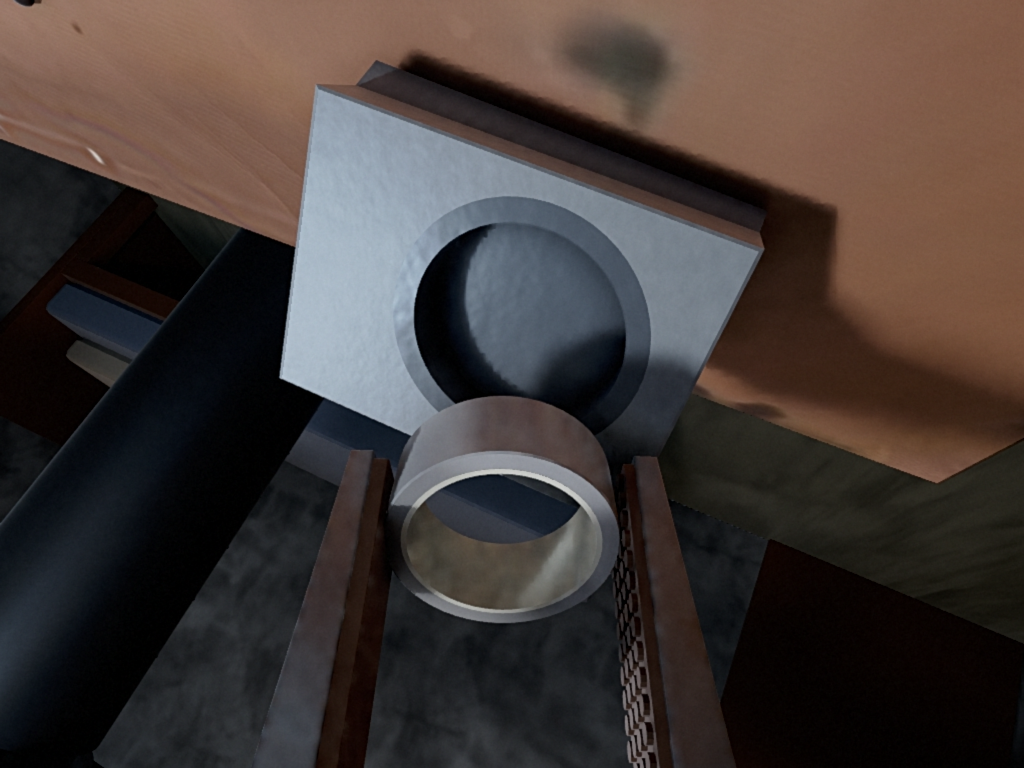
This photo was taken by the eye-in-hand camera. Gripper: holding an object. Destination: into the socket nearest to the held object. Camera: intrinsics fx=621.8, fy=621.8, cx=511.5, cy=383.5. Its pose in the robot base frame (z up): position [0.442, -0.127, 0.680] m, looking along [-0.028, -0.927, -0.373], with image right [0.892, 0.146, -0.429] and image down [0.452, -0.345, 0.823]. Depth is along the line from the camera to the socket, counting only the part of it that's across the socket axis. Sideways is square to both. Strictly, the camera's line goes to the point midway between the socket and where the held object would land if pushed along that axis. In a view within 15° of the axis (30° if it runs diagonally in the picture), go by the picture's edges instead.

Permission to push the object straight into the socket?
Not yet. Swing the object's rear end 17° to the left, pivoting on its leading end. Shift the object 15.7 mm to the left and 26.0 mm toward the viewer. Then guide it straight in.

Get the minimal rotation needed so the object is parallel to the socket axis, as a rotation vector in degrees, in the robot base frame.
[0, -14, 11]

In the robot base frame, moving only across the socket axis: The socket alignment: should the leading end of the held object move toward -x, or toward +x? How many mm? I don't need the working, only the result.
12.8 mm -x
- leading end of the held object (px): x=503, y=483
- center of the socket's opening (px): x=514, y=334
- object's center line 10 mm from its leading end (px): x=502, y=516
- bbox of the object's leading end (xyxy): [398, 395, 609, 557]
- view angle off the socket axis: 26°
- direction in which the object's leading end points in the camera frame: [0.01, -0.53, 0.85]
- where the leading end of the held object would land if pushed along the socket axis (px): x=517, y=457
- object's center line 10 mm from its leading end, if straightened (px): x=488, y=510
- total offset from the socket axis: 30.4 mm
